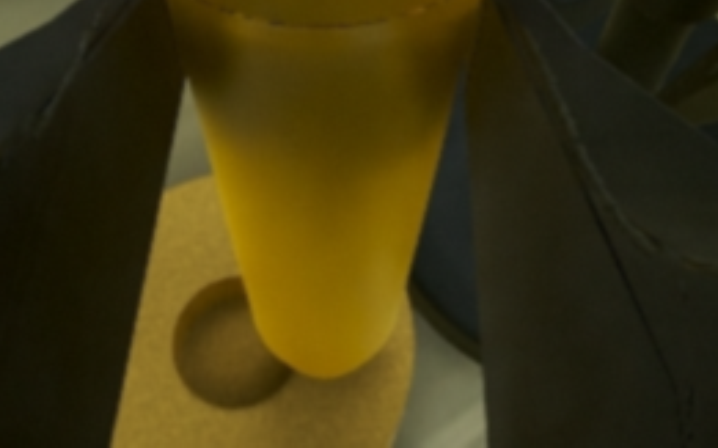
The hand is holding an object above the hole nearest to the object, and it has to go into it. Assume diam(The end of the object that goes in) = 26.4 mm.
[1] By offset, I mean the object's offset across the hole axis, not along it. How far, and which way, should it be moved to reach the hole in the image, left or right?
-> 20.0 mm left
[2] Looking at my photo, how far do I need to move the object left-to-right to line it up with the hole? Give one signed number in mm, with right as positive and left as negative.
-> -20.0 mm
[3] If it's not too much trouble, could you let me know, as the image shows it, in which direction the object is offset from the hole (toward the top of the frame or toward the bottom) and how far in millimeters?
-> Toward the top of the frame, 1.9 mm
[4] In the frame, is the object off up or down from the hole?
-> up
